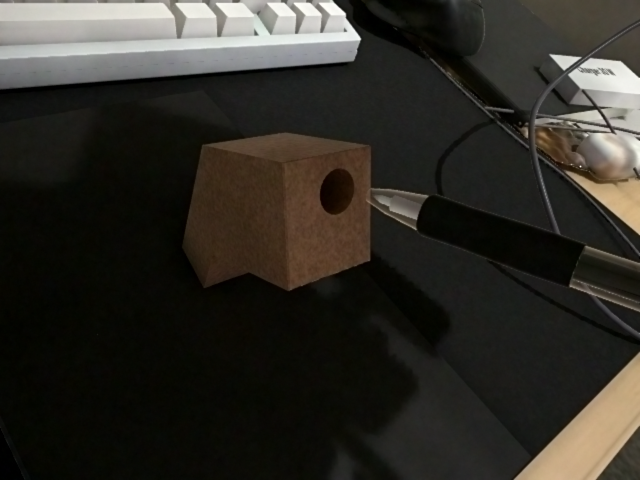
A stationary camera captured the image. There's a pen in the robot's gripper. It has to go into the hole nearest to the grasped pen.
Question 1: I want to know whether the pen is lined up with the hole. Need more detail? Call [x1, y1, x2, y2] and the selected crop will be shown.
[310, 80, 560, 330]
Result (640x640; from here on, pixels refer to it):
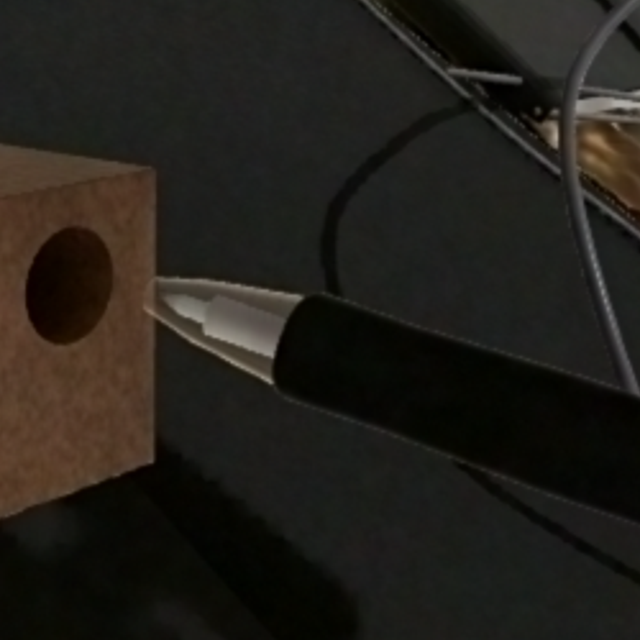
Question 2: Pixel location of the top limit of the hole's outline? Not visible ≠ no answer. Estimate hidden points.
[84, 226]
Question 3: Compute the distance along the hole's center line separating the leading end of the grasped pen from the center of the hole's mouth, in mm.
11.3
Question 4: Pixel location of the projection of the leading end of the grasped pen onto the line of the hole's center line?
[143, 304]
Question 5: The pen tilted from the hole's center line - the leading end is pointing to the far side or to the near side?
Near side
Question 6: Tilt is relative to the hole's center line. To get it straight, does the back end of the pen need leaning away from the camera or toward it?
Toward the camera
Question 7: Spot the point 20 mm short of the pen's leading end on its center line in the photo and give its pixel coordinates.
[323, 352]
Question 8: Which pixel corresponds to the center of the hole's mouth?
[70, 286]
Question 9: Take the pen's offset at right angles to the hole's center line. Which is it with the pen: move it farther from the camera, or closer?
Move it closer to the camera, 0.8 mm.
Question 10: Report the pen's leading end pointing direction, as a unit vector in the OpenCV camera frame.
[-0.82, -0.33, 0.47]
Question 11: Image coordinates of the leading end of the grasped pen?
[151, 293]
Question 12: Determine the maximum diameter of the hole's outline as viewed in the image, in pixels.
122
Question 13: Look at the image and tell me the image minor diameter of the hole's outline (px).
86
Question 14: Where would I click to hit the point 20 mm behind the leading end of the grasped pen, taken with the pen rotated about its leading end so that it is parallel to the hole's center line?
[300, 329]
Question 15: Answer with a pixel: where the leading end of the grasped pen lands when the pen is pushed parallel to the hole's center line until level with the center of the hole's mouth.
[78, 276]
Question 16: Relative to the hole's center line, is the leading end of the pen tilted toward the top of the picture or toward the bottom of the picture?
Up
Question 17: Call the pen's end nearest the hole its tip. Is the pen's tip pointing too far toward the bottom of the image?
No
